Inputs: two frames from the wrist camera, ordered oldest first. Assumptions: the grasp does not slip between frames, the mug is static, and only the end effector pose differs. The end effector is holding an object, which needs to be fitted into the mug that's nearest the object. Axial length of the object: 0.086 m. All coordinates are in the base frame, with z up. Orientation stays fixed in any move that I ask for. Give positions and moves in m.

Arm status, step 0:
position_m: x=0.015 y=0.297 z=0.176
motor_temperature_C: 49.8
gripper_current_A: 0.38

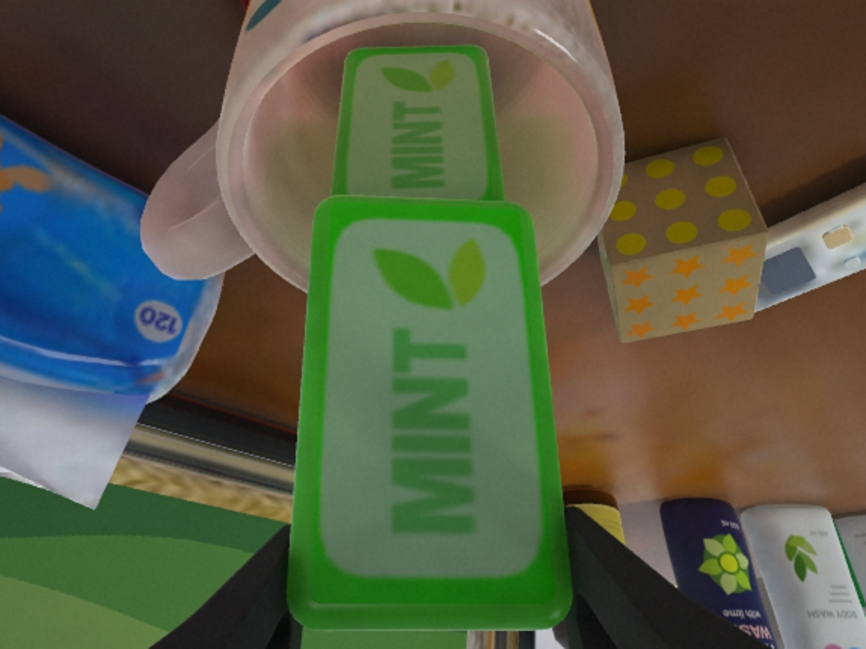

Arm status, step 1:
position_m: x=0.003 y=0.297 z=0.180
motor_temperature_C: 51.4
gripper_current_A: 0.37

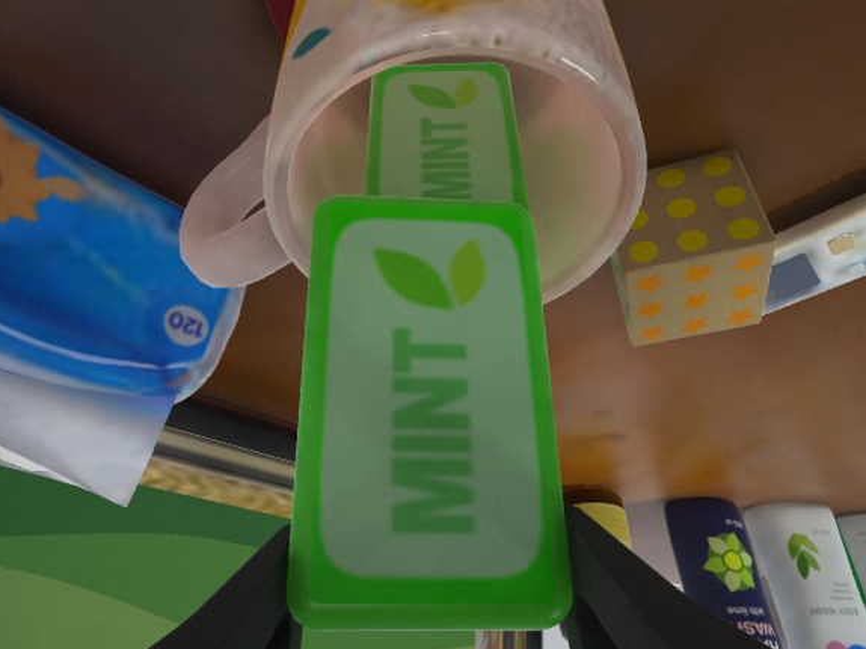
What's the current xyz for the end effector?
x=0.003 y=0.297 z=0.180

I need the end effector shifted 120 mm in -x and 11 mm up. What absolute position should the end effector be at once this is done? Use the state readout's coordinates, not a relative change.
x=-0.117 y=0.297 z=0.191

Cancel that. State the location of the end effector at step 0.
x=0.015 y=0.297 z=0.176
